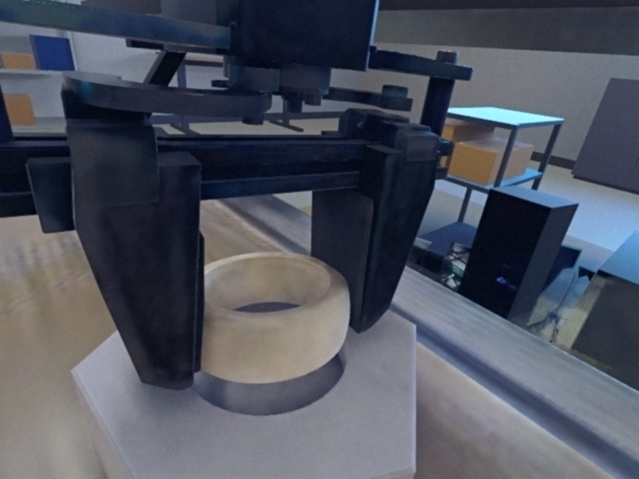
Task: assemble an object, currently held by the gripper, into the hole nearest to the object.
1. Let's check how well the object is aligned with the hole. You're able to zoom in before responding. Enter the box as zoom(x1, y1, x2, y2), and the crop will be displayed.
zoom(90, 119, 450, 479)
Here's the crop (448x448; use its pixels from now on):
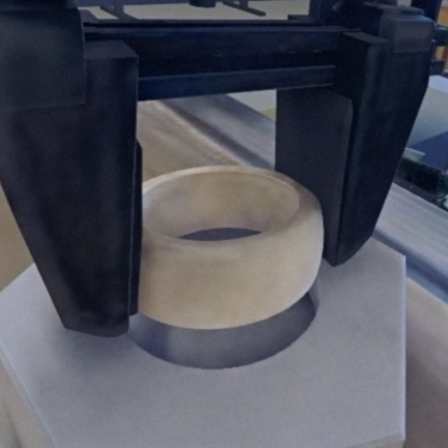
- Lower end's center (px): [221, 265]
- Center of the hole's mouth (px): [220, 279]
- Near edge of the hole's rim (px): [216, 369]
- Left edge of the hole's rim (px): [114, 279]
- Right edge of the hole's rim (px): [319, 278]
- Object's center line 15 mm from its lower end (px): [218, 201]
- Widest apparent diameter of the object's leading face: 200 px
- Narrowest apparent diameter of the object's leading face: 113 px
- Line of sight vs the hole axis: 47 degrees
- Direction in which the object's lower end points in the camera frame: [-0.01, 0.95, 0.32]
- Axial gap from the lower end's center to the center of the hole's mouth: 3.9 mm
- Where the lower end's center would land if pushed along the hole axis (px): [220, 279]
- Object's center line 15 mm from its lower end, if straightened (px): [223, 206]
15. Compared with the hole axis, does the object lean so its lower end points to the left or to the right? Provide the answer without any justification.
Right
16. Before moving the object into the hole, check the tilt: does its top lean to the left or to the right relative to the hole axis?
Left
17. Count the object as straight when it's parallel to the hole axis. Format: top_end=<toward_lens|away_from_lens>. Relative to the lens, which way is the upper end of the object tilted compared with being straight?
top_end=away_from_lens
